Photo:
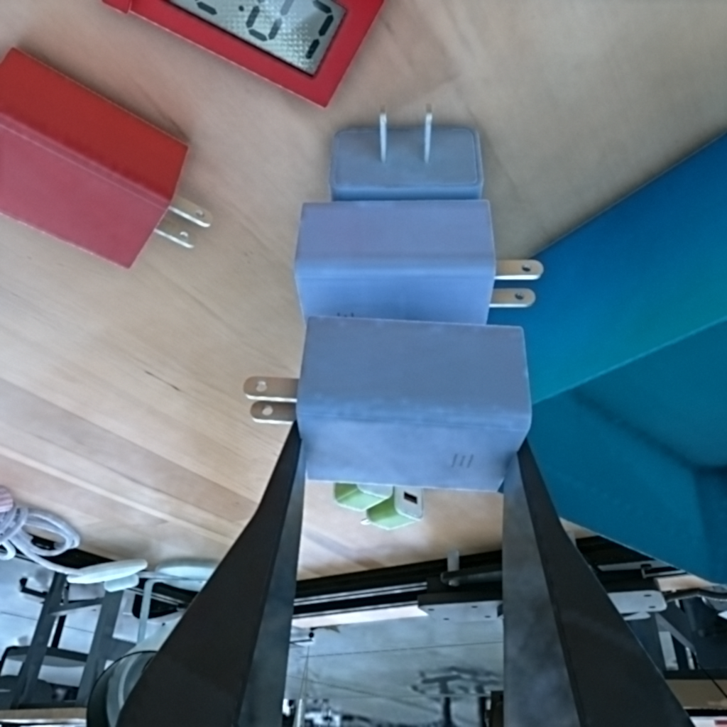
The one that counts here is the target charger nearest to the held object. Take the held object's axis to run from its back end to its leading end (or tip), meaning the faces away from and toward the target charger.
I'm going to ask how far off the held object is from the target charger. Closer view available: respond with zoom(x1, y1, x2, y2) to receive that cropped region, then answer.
zoom(210, 170, 600, 560)
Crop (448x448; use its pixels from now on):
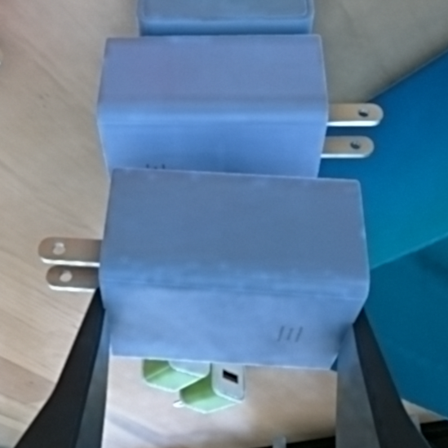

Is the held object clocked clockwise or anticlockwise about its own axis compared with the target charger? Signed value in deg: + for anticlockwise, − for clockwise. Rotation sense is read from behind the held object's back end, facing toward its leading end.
-3.6

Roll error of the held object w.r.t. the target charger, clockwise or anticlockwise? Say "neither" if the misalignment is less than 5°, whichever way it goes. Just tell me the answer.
neither

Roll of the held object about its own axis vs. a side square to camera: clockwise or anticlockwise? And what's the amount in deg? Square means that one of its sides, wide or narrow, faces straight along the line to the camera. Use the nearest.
Clockwise, 3.5°

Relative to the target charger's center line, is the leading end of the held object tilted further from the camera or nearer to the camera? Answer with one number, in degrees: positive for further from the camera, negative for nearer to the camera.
-0.6

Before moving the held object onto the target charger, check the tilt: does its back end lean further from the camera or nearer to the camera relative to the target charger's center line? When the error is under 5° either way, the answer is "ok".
ok

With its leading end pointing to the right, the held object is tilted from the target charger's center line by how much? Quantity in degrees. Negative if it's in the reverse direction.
1.1

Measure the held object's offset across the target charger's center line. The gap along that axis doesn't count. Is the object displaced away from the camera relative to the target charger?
Yes

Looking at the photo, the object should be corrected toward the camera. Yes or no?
Yes

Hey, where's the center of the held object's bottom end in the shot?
(228, 222)

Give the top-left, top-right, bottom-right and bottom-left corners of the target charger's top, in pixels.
(94, 117), (329, 116), (309, 221), (116, 220)

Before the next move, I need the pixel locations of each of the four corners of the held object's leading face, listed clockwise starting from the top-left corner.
(113, 161), (358, 175), (321, 271), (123, 260)

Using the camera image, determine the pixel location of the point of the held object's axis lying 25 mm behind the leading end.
(226, 314)

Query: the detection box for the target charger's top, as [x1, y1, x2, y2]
[94, 116, 329, 221]

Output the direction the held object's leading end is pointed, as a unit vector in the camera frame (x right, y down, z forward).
[0.06, -0.83, 0.55]

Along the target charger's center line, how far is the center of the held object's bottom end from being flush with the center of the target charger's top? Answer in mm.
14 mm

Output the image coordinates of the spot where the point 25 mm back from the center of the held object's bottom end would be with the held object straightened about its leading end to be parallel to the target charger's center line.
(228, 314)

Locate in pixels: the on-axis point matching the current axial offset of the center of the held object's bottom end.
(211, 219)

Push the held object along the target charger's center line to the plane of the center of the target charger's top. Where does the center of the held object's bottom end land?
(228, 176)
